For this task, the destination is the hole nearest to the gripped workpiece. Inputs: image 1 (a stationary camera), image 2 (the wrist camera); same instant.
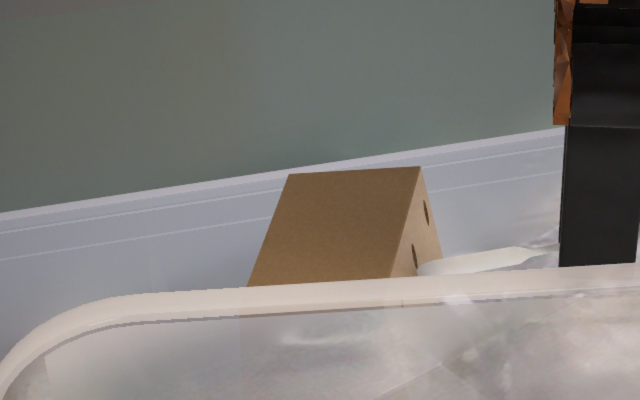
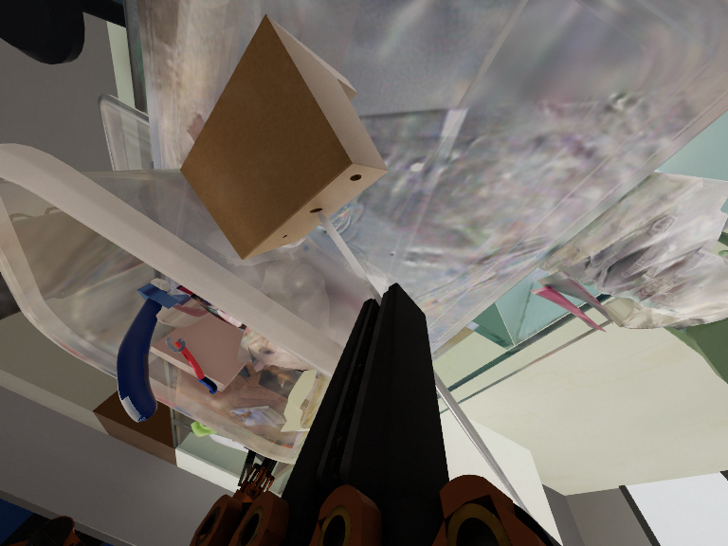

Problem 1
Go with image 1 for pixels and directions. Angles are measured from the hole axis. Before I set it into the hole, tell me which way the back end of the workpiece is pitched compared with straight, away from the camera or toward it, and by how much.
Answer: Away from the camera by 2°
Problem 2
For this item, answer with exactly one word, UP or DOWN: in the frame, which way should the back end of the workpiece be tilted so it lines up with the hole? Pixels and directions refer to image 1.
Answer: DOWN
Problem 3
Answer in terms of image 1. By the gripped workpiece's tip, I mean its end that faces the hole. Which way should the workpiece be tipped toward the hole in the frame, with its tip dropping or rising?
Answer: rising
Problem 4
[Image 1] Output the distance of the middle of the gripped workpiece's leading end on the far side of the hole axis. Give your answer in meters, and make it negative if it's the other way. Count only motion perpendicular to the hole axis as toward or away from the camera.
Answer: 0.0013
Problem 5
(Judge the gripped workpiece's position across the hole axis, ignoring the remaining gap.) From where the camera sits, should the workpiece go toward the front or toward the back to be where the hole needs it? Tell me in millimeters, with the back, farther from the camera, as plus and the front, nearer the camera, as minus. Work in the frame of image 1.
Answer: -1.3 mm
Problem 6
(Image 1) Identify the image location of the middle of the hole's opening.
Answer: (414, 256)
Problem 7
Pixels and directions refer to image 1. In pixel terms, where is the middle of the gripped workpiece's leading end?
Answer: (417, 273)
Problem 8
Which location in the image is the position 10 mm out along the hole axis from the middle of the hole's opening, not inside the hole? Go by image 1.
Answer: (446, 255)
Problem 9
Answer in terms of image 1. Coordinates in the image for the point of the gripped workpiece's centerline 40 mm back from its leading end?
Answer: (546, 249)
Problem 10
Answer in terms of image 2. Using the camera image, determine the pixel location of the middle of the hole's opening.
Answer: (316, 210)
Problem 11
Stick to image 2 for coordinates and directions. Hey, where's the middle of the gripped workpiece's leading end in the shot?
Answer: (319, 213)
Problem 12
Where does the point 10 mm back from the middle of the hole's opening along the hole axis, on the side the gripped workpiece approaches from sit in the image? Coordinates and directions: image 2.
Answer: (329, 231)
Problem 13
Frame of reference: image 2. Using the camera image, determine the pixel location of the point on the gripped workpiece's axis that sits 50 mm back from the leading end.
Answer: (385, 309)
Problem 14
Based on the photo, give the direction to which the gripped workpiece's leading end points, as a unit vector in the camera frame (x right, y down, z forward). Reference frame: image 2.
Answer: [-0.57, -0.82, 0.01]
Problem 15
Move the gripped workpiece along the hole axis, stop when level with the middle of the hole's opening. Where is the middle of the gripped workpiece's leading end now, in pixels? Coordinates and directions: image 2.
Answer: (319, 212)
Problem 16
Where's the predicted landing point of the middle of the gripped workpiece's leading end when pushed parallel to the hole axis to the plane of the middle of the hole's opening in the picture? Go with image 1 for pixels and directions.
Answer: (416, 273)
